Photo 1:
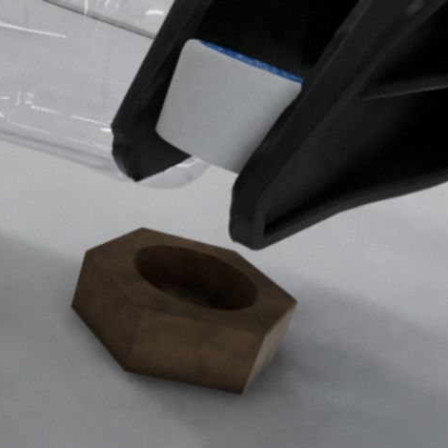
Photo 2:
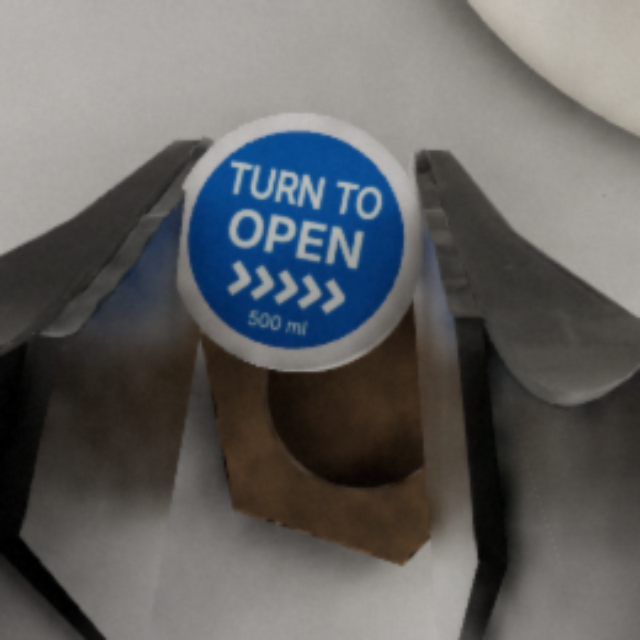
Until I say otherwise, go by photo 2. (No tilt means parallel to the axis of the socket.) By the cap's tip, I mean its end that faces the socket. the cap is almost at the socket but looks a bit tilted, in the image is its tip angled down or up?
its tip is angled up.
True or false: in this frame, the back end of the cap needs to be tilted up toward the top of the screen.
True
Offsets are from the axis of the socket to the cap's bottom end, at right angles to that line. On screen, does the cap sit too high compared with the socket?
Yes
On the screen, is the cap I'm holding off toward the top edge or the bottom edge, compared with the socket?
top
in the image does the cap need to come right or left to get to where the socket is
right
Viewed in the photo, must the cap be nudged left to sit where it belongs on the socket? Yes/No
No
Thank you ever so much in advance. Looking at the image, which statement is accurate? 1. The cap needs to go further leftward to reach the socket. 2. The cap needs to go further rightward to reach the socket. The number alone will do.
2
